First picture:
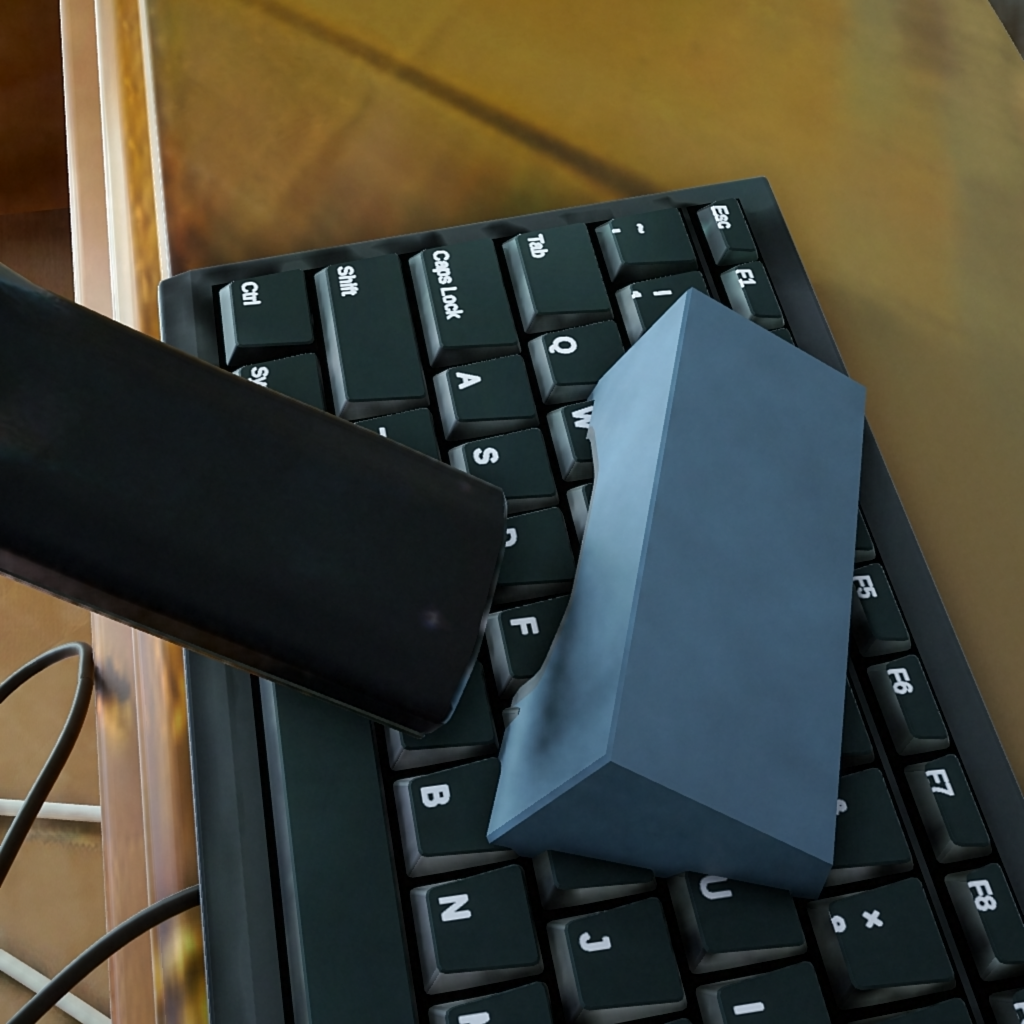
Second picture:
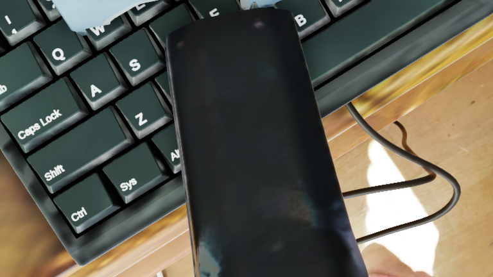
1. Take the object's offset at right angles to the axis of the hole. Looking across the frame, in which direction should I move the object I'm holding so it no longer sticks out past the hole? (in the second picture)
To the left.

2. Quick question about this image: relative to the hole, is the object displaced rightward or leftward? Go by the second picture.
It's displaced rightward.

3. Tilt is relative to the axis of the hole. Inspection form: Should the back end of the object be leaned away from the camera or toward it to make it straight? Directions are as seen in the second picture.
The back end should be leaned 3° toward the camera.

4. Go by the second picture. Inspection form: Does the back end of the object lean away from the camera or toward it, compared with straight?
The back end leans 3° away from the camera.

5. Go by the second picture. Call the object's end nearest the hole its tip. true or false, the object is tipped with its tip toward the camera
true

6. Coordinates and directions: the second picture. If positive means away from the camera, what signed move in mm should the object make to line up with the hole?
+6.4 mm

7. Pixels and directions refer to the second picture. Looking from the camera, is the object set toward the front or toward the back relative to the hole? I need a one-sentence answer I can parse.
It is set toward the front.

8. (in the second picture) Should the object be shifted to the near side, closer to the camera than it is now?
No
